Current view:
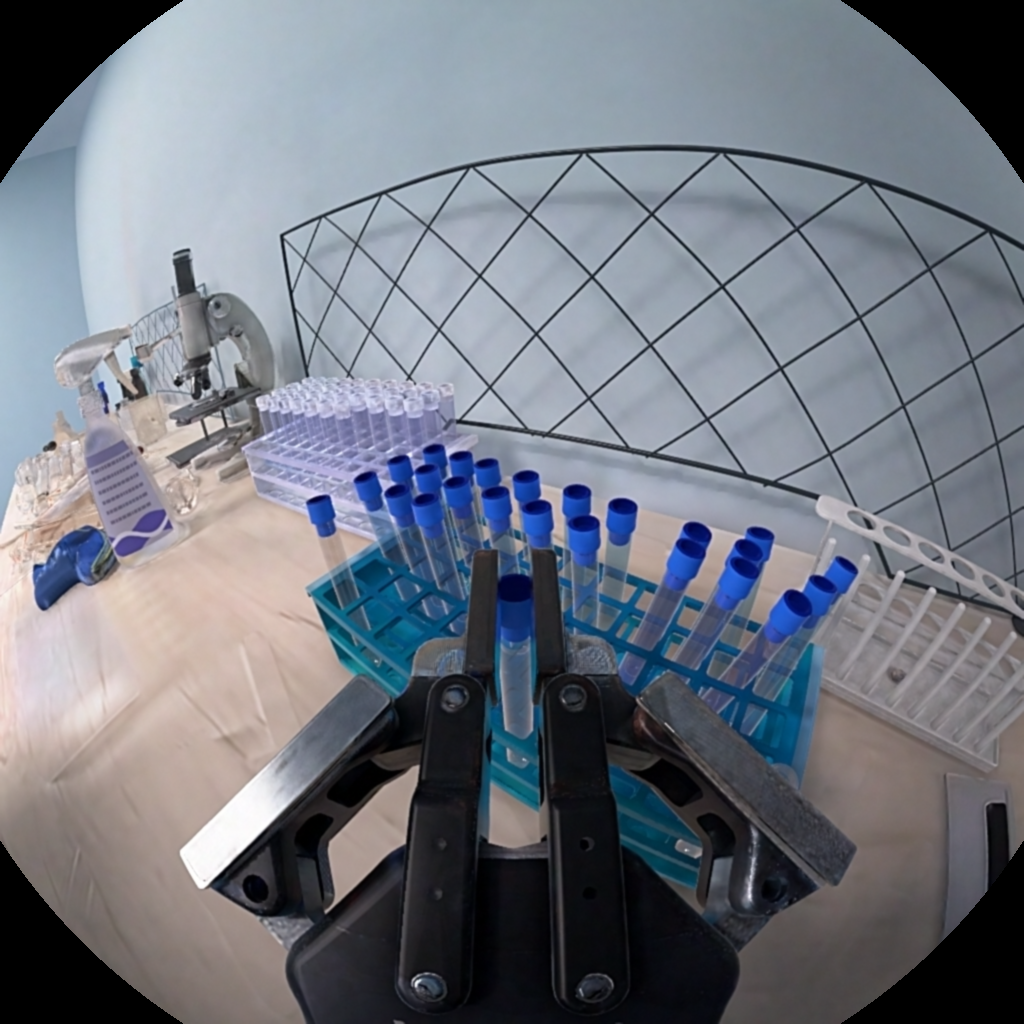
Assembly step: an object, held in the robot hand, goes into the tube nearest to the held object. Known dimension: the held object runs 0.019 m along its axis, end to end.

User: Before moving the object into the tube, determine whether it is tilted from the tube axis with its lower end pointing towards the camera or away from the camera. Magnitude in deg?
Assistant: 3.1 degrees towards

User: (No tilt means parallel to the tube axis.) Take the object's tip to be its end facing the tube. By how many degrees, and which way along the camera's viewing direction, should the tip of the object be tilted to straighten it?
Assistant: 3.1° away from the camera
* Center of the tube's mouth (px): (515, 638)
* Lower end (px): (515, 632)
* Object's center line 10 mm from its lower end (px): (515, 609)
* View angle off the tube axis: 40.4 degrees
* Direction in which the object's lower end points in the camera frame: [0.02, 0.87, 0.49]
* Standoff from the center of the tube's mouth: 3 mm
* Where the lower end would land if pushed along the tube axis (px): (516, 638)
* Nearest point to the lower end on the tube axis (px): (515, 632)
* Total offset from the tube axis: 0 mm
